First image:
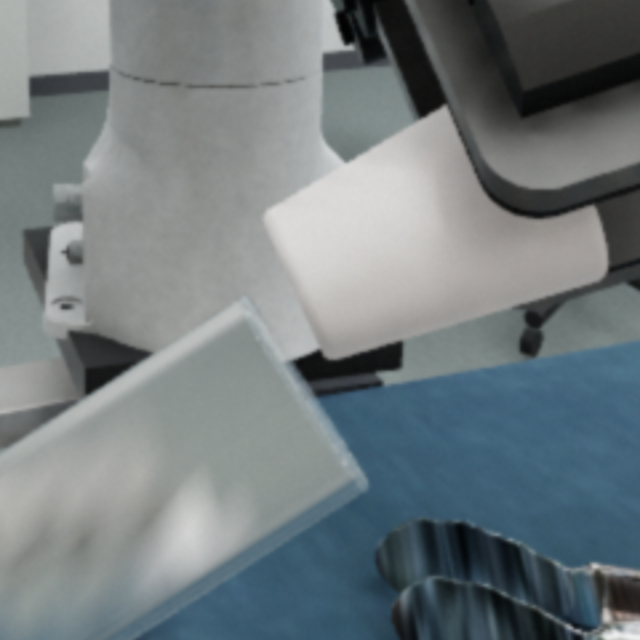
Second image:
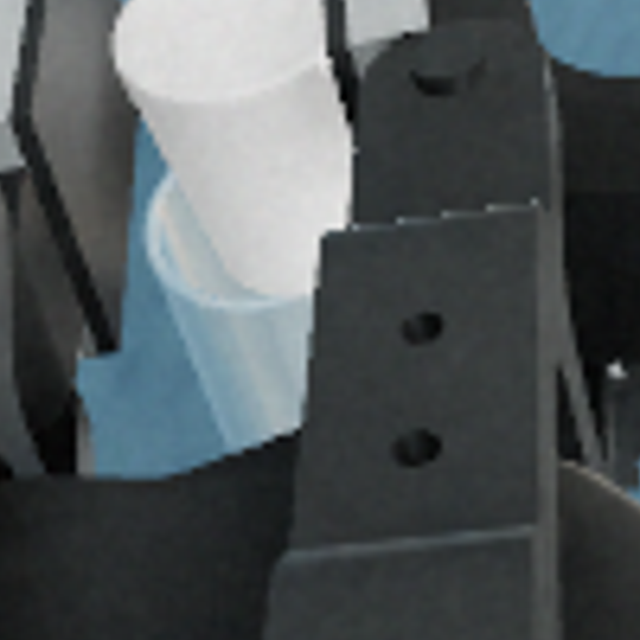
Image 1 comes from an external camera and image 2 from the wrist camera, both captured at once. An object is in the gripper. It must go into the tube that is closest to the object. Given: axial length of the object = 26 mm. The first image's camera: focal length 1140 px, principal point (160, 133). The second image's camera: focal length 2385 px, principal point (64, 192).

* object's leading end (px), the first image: (293, 287)
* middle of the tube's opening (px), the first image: (307, 387)
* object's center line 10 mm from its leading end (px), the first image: (391, 244)
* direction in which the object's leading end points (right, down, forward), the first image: [-0.91, 0.41, 0.06]
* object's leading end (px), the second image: (307, 239)
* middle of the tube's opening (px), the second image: (254, 211)
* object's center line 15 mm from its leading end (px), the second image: (266, 114)
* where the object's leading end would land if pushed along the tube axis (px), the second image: (315, 265)
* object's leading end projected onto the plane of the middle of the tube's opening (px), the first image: (257, 310)

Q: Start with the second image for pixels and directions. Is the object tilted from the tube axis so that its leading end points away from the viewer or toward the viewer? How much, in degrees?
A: toward, 9.1 deg

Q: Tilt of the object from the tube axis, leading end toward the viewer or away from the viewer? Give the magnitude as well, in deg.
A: toward, 9.1 deg

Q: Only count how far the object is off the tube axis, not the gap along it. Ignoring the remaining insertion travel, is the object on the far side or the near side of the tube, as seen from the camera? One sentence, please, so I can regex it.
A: It is on the near side.

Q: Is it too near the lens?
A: Yes

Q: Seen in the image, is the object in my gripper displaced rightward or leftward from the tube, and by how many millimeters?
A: Rightward, 4 mm

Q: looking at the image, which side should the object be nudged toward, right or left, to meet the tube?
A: left
